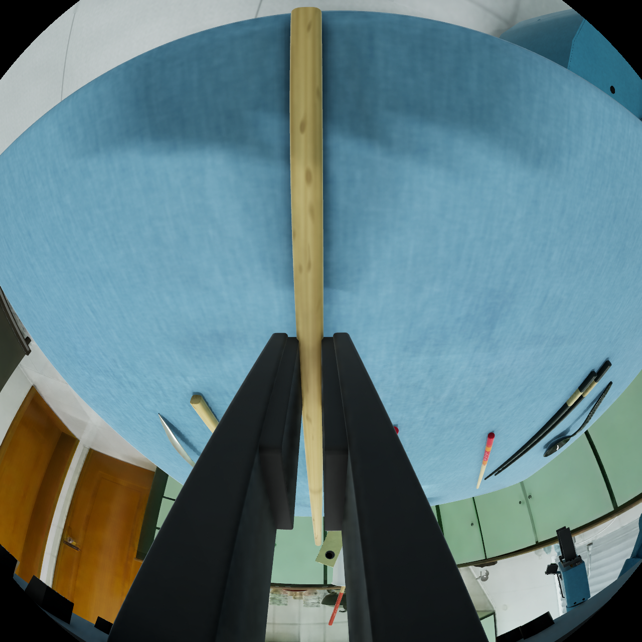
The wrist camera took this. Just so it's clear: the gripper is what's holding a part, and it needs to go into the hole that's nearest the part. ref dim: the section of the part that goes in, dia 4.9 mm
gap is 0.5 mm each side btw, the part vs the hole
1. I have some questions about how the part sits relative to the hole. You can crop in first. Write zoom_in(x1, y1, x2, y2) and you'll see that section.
zoom_in(280, 490, 380, 590)
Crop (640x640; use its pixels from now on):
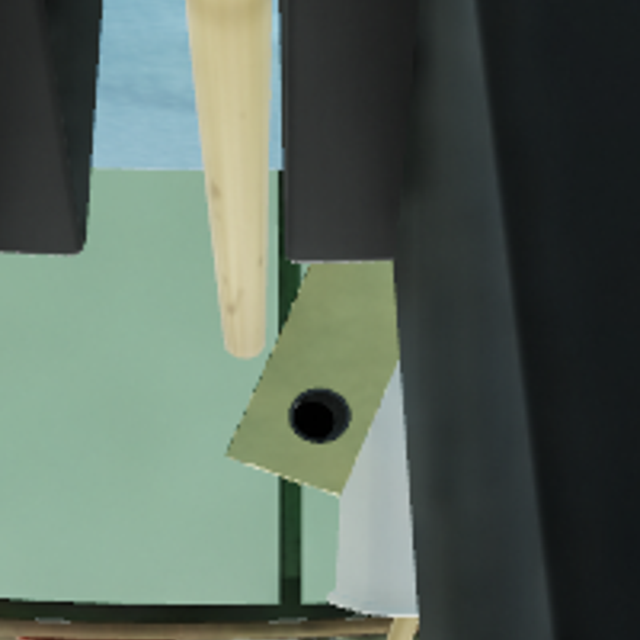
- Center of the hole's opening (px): (319, 415)
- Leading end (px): (245, 343)
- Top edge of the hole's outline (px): (319, 392)
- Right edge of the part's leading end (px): (265, 343)
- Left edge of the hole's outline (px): (293, 416)
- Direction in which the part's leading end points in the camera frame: [0.01, 0.91, 0.42]
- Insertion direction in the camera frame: [0.00, 0.76, 0.65]
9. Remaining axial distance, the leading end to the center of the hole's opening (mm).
Hard to tell when looking along the axis: roughly 16 to 40 mm. A side view would help.
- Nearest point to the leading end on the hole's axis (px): (329, 408)
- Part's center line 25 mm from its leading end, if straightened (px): (242, 325)
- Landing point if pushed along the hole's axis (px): (247, 359)
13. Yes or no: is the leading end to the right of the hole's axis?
No
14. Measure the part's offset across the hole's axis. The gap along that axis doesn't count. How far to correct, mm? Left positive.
-8.0 mm
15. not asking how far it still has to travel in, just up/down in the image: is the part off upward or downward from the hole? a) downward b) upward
b
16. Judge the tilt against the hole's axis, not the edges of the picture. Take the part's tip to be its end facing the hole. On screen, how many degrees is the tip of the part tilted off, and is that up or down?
16°, down
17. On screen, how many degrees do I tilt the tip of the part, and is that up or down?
16°, up
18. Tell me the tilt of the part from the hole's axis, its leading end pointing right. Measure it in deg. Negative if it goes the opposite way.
0
